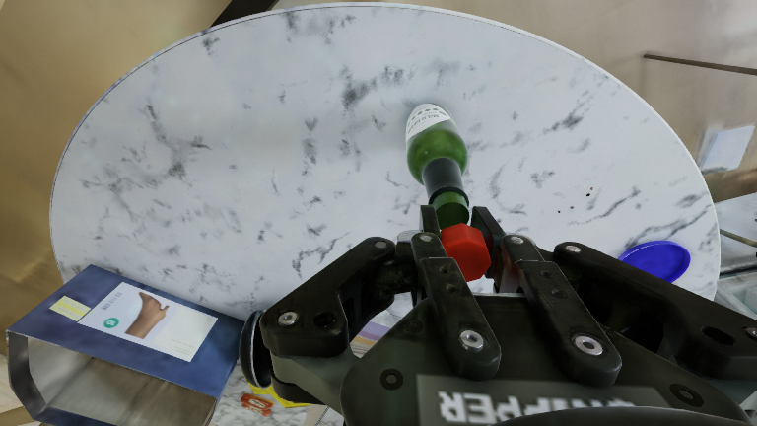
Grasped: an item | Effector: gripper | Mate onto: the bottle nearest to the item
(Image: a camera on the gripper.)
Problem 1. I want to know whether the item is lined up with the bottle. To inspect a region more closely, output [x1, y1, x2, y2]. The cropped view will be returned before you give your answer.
[400, 170, 520, 290]
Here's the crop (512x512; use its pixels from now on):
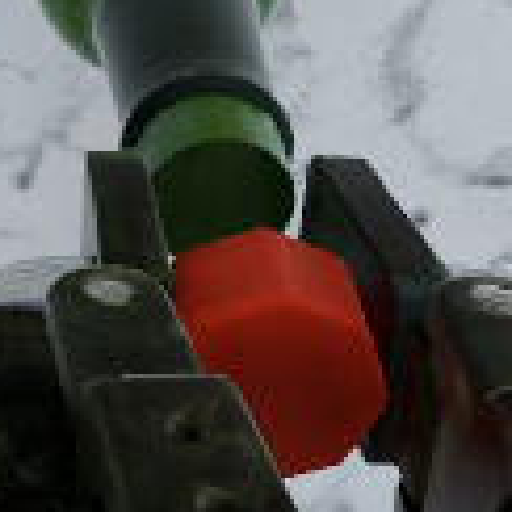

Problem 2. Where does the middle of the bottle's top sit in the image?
(218, 205)

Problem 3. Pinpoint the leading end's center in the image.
(249, 322)

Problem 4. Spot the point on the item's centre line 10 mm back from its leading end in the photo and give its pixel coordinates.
(265, 374)

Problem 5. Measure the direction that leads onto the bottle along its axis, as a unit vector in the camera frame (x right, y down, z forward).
[0.07, -0.54, 0.84]

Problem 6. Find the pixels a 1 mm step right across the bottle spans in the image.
7.8

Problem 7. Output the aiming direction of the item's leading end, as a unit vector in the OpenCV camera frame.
[0.07, -0.45, 0.89]

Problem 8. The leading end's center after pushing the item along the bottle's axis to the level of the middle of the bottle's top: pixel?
(217, 191)

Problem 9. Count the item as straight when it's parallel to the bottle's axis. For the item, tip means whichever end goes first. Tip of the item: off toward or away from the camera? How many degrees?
Away, 5.5°

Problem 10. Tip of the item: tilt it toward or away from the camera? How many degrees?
Toward, 5.5°

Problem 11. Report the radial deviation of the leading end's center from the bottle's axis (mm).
2.1 mm
